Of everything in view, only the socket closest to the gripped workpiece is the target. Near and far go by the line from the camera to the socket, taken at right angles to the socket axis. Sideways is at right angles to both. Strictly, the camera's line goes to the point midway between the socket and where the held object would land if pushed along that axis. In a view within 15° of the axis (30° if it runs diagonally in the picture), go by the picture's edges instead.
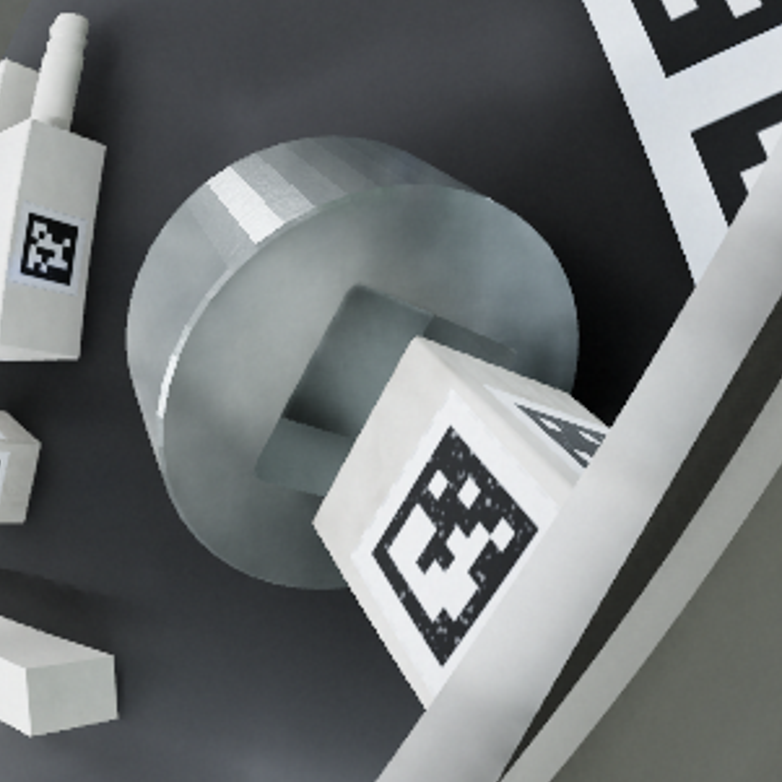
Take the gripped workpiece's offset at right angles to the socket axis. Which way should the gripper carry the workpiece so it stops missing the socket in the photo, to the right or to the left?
It should carry it to the left.

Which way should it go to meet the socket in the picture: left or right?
Left

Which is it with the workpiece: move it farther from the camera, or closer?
Move it closer to the camera, 2.1 mm.

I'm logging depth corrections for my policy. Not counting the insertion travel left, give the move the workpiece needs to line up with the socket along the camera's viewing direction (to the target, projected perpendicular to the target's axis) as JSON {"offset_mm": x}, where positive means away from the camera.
{"offset_mm": -2.1}
